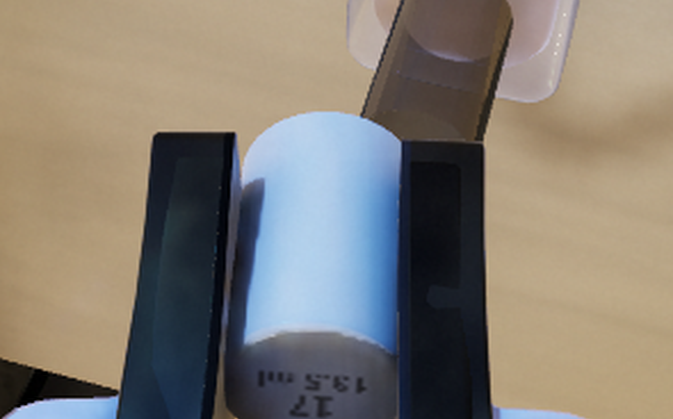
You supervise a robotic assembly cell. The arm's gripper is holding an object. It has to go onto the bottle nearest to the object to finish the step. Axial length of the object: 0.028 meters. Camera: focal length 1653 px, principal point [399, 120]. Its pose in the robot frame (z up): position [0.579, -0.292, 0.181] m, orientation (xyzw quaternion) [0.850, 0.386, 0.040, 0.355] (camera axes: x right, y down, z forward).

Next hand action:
Tilt the object's back end 10 degrees to the left and 3 degrees away from the viewer, pivoting on its leading end. Move the object 7.4 mm to the right and 1.6 mm away from the viewer. Then push it straight on.
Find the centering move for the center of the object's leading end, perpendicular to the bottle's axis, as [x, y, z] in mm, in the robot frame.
[7.2, 2.3, 0.0]
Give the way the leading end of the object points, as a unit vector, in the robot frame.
[-0.13, -0.13, -0.98]
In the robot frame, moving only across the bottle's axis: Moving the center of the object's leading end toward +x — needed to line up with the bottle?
Yes
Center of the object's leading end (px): [329, 177]
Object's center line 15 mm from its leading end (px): [320, 286]
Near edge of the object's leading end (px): [348, 112]
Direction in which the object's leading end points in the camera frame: [0.02, -0.65, 0.76]
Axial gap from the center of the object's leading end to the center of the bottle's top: 8.1 mm
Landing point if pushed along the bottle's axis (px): [348, 124]
